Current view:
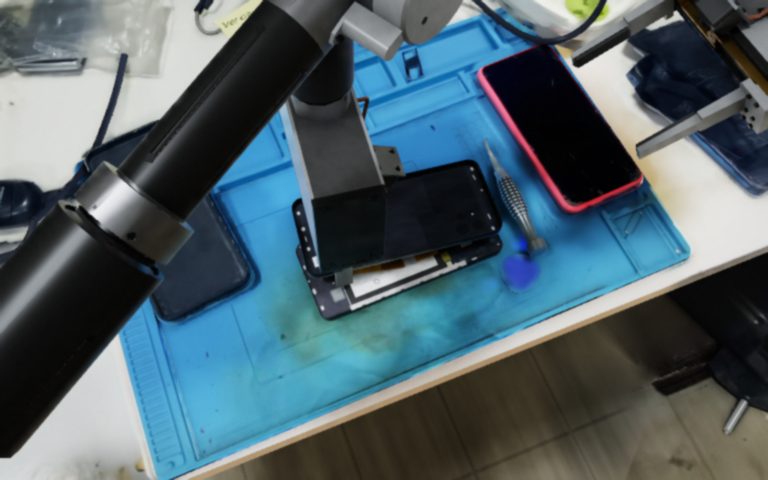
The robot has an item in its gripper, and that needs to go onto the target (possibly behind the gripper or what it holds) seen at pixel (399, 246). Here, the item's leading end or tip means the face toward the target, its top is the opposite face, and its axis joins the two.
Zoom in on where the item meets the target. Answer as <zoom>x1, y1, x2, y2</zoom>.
<zoom>260, 0, 680, 420</zoom>
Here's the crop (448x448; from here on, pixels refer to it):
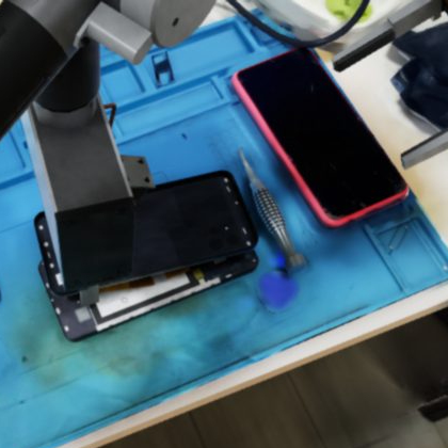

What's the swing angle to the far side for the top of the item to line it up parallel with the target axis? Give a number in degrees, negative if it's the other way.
-4.1

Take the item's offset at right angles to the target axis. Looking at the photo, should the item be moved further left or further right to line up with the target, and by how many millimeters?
Further right, 2.1 mm

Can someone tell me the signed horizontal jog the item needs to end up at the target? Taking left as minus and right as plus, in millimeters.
+2.1 mm

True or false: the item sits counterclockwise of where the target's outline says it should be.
False.

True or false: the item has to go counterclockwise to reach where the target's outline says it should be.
True.

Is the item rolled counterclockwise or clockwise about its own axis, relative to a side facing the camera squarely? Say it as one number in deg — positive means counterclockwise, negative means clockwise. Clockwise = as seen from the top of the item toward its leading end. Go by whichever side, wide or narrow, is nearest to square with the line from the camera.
+15.8

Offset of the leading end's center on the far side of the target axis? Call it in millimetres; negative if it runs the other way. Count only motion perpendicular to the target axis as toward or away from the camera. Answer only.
+20.2

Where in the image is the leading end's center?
[145, 234]

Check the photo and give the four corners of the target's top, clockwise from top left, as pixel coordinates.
[34, 261], [222, 190], [263, 265], [67, 344]

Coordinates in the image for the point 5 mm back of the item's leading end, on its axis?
[145, 231]

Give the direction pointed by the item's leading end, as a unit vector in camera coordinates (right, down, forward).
[0.01, 0.50, 0.87]

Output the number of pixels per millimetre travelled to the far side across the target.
1.2

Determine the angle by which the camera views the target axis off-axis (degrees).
25.2 deg

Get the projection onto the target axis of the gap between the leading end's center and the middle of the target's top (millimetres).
9.7 mm

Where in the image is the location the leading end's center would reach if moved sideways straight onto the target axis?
[148, 258]

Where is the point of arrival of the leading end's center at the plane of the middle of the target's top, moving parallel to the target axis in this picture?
[145, 240]

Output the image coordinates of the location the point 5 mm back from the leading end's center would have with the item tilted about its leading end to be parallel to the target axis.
[145, 231]
